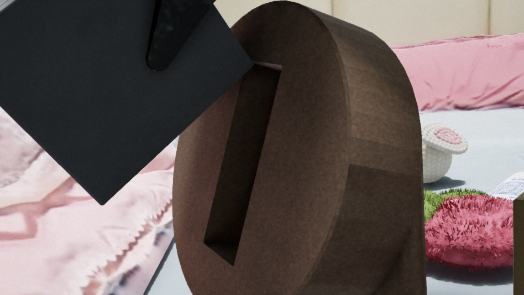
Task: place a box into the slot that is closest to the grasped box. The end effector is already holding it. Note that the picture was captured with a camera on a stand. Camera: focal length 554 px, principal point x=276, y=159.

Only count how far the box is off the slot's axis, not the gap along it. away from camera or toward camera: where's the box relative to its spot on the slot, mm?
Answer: away from camera, 13.1 mm
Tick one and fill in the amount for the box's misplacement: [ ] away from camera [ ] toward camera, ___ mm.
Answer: Away from camera, 13.1 mm
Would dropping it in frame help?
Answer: Yes
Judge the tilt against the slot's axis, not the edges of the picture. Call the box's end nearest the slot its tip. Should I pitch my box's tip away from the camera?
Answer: No.
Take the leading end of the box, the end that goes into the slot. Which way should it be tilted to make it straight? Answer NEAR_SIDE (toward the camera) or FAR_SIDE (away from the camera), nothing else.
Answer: NEAR_SIDE
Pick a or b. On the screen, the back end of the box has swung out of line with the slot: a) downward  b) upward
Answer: b
